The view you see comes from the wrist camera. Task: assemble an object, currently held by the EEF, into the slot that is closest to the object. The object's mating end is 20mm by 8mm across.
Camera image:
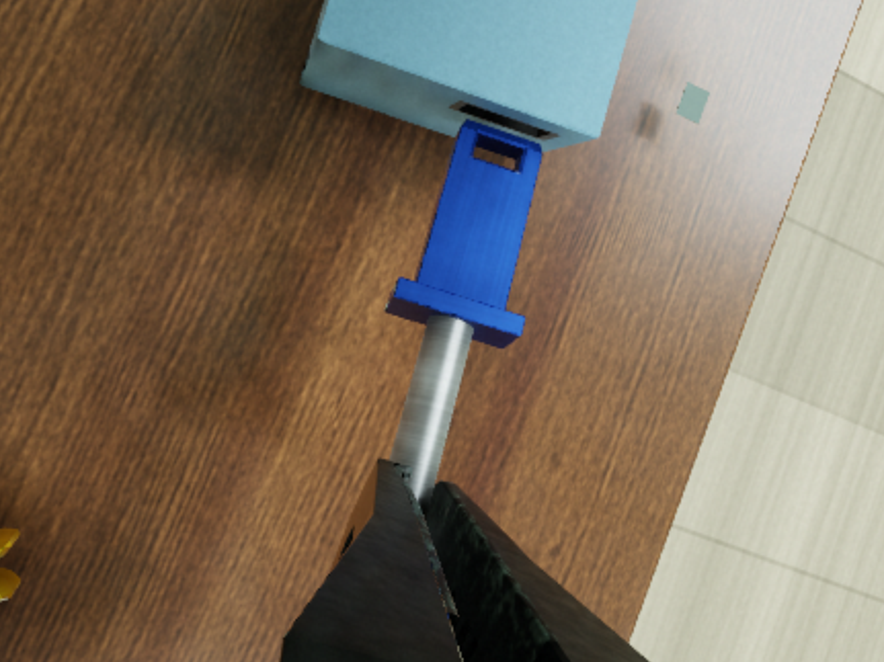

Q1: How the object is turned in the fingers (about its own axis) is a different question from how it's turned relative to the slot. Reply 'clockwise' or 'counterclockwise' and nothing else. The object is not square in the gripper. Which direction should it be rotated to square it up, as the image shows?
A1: clockwise
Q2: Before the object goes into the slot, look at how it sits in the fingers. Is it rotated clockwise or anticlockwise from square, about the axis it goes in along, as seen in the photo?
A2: It's rotated anticlockwise from square.
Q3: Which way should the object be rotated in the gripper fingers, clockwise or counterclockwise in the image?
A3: Clockwise
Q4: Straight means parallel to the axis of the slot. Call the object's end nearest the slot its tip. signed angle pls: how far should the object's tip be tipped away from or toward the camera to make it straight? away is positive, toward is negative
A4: -18°
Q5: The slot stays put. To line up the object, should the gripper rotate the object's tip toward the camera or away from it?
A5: Rotate the tip 18° toward the camera.
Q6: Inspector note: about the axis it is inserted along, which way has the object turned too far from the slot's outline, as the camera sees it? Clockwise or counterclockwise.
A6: counterclockwise
